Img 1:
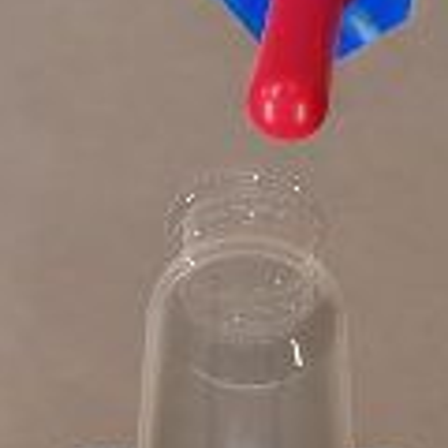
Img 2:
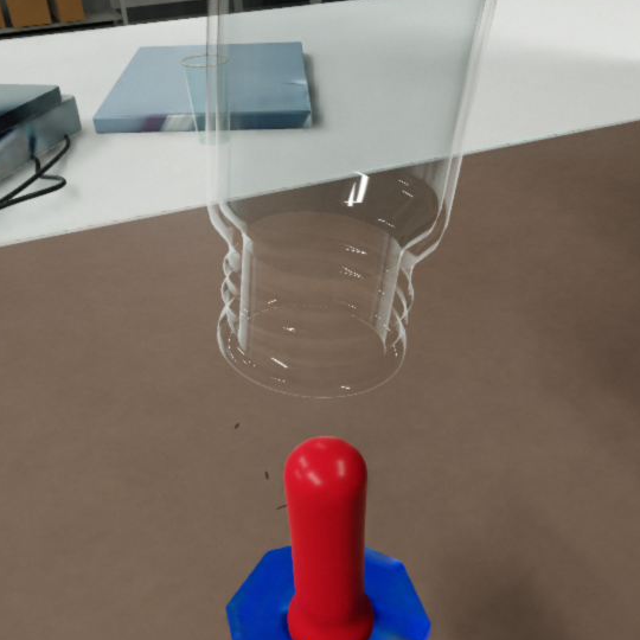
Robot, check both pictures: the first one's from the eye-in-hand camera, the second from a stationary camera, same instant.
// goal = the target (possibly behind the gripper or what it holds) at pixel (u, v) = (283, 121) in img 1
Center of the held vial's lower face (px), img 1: (247, 226)
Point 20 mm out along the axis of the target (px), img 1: (266, 206)
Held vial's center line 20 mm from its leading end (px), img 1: (246, 326)
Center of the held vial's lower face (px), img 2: (311, 345)
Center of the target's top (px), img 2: (324, 449)
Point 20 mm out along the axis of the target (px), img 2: (320, 337)
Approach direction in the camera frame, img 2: [0.04, 0.80, 0.60]
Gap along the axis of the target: 21.3 mm
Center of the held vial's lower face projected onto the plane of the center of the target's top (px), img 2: (316, 467)
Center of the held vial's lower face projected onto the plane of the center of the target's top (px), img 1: (267, 135)

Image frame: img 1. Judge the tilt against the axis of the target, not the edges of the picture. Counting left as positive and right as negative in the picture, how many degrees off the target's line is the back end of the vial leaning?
-7.8°

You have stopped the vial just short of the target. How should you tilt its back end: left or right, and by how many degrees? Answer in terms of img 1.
Left, 7.8°

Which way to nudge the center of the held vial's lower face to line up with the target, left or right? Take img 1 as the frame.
Right

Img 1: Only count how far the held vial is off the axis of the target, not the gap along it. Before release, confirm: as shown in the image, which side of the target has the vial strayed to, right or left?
Left

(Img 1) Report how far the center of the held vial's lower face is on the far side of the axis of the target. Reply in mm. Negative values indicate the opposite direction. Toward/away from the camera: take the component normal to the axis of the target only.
+3.3

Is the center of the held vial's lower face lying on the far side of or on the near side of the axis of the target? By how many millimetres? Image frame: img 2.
3.6 mm to the near side

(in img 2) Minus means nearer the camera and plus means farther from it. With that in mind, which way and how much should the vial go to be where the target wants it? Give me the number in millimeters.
+3.6 mm
